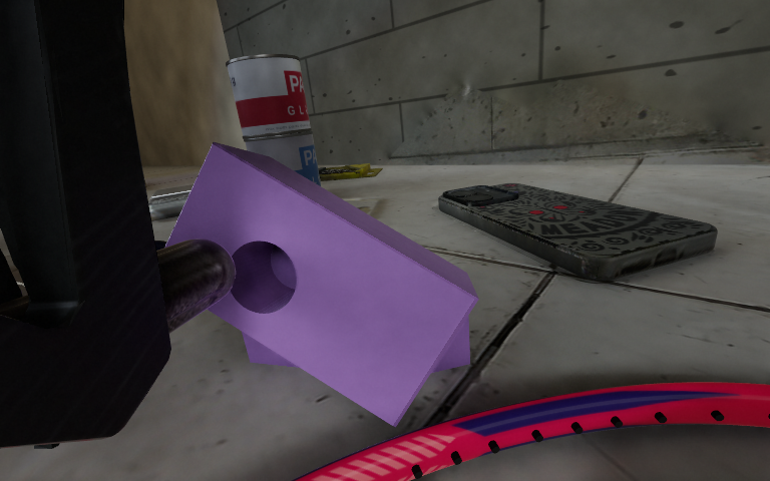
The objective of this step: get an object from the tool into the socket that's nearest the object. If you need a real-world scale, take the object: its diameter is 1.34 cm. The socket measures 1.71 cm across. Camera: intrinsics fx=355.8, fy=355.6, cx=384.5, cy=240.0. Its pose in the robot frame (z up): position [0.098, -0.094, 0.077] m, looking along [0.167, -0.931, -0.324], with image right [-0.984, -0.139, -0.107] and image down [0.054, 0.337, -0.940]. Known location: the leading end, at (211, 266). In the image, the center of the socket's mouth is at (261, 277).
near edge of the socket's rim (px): (293, 265)
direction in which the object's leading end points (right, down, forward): [0.14, -0.23, 0.96]
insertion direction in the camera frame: [0.14, -0.11, 0.98]
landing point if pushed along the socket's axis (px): (236, 259)
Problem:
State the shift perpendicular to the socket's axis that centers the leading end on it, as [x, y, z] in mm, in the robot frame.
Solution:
[-5.6, 0.9, -4.5]
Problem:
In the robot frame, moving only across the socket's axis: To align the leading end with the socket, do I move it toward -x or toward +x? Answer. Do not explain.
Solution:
-x
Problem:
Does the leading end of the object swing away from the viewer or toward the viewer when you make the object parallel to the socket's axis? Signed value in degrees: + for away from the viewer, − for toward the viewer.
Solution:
3
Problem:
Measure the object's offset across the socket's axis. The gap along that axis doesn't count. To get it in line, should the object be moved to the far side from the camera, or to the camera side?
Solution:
To the camera side, 4.1 mm.
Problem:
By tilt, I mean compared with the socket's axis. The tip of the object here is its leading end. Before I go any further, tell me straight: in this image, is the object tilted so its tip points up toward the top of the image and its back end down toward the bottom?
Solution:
Yes
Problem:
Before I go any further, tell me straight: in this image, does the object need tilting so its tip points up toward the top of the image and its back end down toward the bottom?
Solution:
No
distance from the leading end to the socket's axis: 7.2 mm
